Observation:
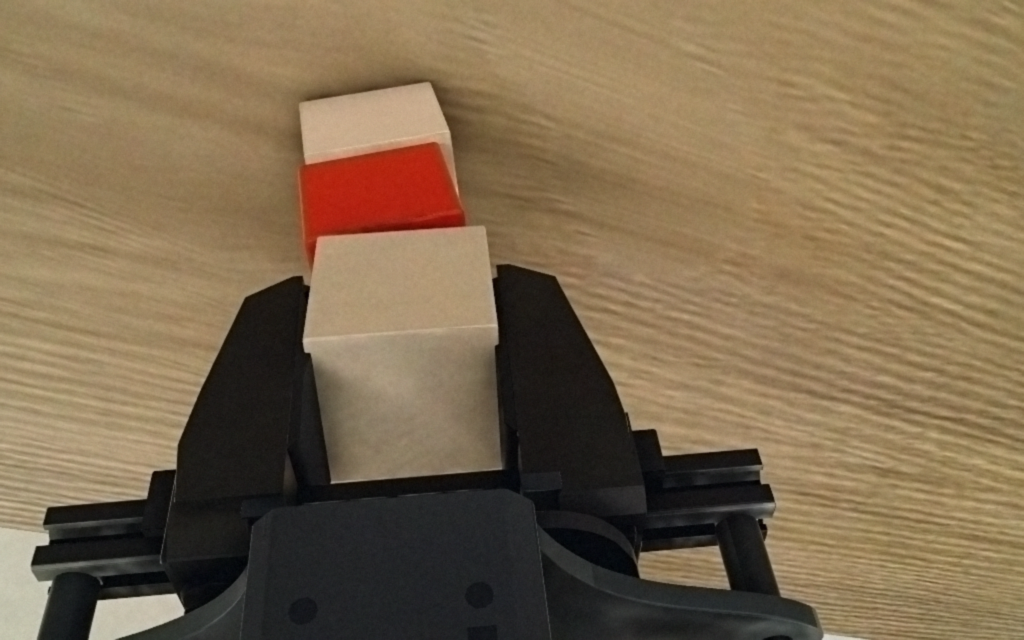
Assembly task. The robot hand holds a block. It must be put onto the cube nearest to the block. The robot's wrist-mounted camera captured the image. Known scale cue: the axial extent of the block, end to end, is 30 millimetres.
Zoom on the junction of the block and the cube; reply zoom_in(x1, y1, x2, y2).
zoom_in(180, 70, 570, 460)
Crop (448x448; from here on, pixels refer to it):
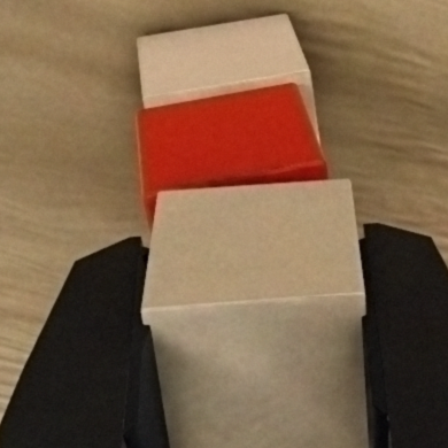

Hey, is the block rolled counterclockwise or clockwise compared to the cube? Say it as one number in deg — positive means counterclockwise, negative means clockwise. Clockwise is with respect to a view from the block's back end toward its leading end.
-4

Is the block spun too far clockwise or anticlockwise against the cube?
clockwise

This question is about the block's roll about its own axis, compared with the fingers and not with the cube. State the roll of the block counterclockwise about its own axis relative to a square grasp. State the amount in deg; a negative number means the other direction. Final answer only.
0

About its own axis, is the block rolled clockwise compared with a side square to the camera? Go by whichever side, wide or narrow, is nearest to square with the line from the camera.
no

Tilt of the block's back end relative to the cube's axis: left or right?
left

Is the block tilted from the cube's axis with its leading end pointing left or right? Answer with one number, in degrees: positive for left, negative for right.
-7

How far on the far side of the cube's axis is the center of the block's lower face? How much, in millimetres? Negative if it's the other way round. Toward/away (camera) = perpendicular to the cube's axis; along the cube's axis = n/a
-1.5

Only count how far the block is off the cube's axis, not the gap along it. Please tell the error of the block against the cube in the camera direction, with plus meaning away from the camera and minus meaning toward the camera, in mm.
-1.5 mm

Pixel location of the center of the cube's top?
(248, 252)

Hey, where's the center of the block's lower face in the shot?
(263, 263)

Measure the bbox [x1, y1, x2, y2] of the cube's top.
[138, 160, 347, 338]

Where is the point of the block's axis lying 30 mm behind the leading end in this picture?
(263, 388)

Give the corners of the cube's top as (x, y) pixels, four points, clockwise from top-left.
(138, 195), (327, 160), (347, 303), (175, 338)

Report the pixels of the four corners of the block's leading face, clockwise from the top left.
(157, 189), (350, 176), (358, 330), (183, 343)

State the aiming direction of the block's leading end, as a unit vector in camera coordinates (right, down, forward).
[-0.09, -0.58, 0.81]

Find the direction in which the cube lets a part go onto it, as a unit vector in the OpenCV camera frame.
[-0.21, -0.57, 0.79]

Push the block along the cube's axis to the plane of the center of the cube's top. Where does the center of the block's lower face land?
(258, 242)
